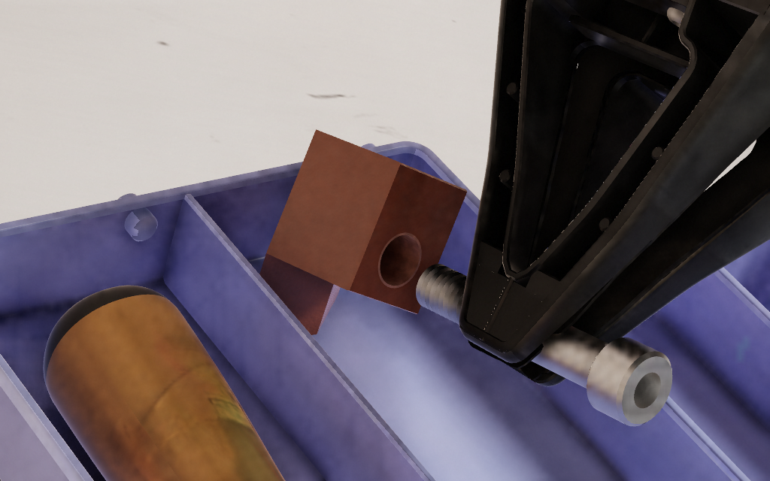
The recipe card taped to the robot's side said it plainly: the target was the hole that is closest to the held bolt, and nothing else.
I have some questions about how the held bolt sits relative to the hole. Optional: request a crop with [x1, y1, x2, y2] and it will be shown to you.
[330, 190, 480, 340]
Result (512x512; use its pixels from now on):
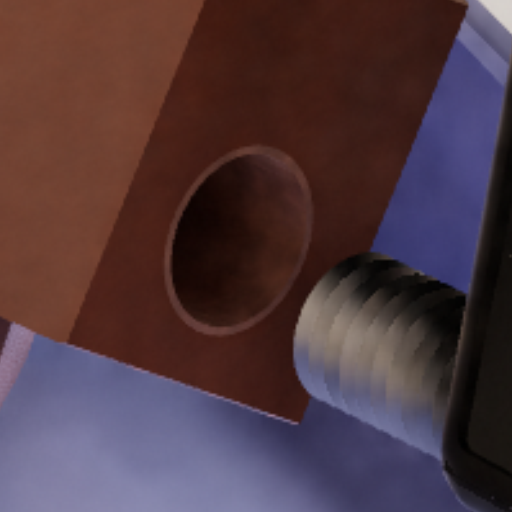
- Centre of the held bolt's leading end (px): [345, 323]
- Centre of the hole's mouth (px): [239, 240]
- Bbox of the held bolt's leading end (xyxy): [285, 247, 404, 398]
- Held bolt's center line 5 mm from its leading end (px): [406, 353]
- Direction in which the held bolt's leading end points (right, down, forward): [-0.65, -0.31, 0.69]
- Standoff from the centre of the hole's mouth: 10 mm
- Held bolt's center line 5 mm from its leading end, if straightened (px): [407, 350]
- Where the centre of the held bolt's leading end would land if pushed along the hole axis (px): [221, 269]

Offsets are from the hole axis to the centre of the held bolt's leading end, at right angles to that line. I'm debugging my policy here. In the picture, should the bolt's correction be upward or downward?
Upward

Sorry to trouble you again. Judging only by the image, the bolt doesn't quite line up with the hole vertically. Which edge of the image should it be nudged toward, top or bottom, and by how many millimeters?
Top, 2 mm

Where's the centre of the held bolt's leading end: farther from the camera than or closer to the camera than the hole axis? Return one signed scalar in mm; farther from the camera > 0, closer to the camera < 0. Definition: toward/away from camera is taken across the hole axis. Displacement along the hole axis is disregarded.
0

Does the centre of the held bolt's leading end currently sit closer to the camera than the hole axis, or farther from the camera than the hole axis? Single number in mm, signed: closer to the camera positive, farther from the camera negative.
0
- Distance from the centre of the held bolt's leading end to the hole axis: 2 mm
